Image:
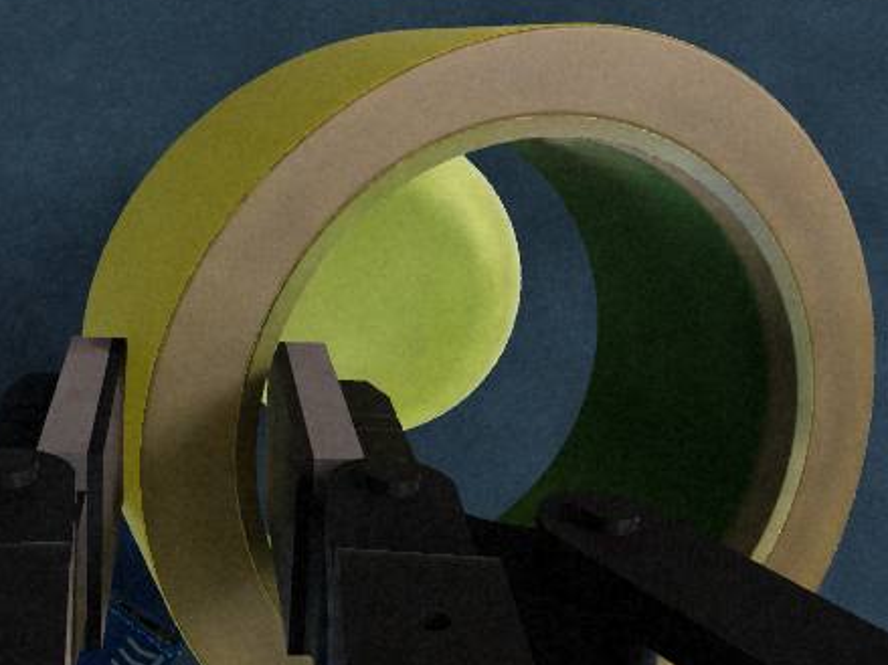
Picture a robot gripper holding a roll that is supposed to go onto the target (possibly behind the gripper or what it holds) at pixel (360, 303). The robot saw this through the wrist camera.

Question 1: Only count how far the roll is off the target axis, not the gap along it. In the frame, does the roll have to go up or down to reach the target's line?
It has to go up in the frame.
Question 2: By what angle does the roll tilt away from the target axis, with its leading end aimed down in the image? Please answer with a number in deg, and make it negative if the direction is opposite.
-2
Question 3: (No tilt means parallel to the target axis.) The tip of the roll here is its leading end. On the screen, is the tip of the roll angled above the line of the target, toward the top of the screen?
Yes
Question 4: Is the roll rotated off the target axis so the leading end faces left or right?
Left
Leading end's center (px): (393, 341)
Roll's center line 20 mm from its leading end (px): (444, 372)
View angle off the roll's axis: 26°
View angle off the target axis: 10°
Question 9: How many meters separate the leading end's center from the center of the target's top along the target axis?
Can't tell exactly when looking along the axis: about 0.0040 to 0.0270 m. A side view would help.
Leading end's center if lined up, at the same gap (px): (362, 321)
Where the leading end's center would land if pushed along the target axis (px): (389, 321)
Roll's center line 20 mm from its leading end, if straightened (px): (399, 368)
